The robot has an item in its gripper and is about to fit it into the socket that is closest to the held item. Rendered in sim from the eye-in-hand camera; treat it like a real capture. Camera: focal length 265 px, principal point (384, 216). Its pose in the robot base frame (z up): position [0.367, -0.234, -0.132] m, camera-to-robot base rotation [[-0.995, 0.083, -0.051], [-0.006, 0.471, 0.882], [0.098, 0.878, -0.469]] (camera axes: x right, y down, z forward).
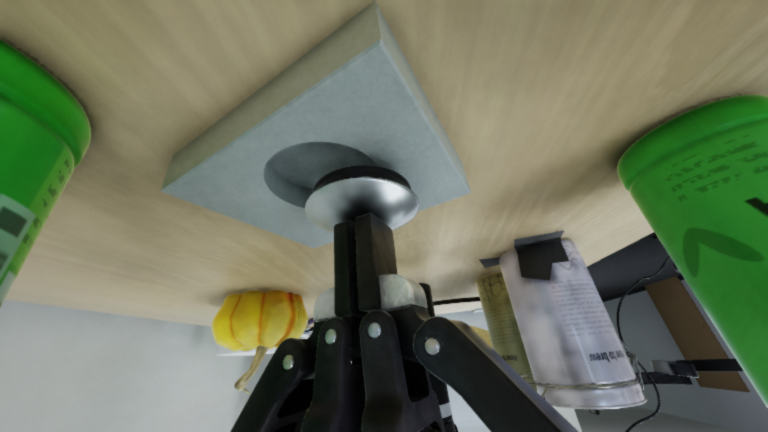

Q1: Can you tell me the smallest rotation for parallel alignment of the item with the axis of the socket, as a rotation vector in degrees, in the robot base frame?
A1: [-1, -1, 0]
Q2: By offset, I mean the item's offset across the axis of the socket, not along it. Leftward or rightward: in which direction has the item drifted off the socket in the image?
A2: Rightward
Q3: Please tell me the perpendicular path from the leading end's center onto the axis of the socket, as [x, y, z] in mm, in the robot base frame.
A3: [17.4, -0.4, 0.0]
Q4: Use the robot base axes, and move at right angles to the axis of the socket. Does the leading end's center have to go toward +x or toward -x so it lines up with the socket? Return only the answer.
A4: +x
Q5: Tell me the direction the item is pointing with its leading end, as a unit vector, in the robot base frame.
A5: [-0.02, 0.01, -1.00]
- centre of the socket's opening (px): (325, 182)
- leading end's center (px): (362, 196)
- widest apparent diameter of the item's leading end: 100 px
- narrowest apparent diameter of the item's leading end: 55 px
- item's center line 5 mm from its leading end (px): (362, 205)
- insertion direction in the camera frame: [-0.10, -0.88, 0.47]
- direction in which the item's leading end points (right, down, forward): [-0.08, -0.87, 0.48]
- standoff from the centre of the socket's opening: 9.5 mm
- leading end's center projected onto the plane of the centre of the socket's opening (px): (361, 180)
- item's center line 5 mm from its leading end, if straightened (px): (363, 205)
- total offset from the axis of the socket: 17.4 mm
